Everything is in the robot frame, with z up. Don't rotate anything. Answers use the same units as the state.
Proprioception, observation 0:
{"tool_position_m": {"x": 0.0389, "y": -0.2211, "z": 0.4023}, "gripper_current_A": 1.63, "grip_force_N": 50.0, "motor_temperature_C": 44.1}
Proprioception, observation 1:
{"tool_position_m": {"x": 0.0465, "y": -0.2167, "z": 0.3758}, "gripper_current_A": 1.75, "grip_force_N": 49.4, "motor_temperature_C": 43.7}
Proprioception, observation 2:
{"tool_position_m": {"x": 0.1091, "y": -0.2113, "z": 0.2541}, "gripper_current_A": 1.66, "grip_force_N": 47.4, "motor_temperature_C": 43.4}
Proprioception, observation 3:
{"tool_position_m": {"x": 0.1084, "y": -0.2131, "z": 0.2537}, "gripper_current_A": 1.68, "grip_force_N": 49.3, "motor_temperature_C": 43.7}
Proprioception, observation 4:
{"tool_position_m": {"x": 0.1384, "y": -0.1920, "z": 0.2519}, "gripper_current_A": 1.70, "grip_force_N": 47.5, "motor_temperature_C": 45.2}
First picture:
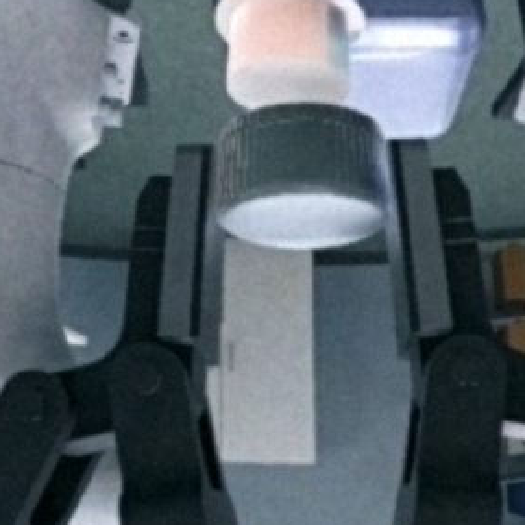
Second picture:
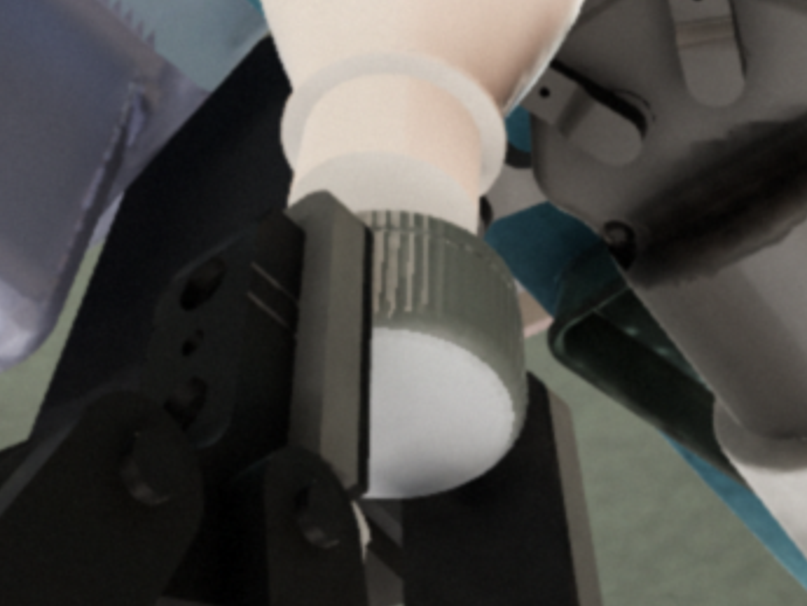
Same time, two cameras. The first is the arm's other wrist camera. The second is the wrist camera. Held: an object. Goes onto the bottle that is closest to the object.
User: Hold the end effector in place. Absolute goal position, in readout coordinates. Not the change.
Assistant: {"x": 0.1384, "y": -0.1920, "z": 0.2519}

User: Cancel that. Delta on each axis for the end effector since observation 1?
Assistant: {"x": 0.0919, "y": 0.0247, "z": -0.1239}

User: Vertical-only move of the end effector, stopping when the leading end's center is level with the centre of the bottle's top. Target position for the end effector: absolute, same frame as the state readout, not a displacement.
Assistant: {"x": 0.1384, "y": -0.1920, "z": 0.2403}
